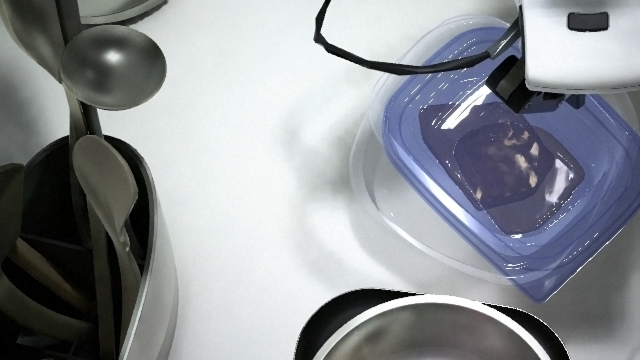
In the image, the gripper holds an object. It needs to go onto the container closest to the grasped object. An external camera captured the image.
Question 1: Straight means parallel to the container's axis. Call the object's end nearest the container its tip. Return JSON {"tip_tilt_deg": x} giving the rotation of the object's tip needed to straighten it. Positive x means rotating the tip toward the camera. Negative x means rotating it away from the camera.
{"tip_tilt_deg": 2}

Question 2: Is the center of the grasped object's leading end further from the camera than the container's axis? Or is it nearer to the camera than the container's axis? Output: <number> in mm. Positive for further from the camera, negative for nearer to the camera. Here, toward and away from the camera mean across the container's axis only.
-20.9

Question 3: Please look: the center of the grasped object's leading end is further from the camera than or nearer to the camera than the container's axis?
Nearer

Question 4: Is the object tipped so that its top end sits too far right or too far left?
left

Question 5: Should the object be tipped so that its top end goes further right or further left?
right
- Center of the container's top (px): x=495, y=127
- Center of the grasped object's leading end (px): x=514, y=150
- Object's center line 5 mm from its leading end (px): x=514, y=147
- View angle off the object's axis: 20 degrees
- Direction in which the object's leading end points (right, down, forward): [0.15, 0.32, 0.94]
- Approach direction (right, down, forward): [0.08, 0.35, 0.93]
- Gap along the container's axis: 15.6 mm
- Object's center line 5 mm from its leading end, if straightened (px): x=514, y=147
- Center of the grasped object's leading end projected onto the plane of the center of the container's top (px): x=514, y=159
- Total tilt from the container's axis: 4 degrees
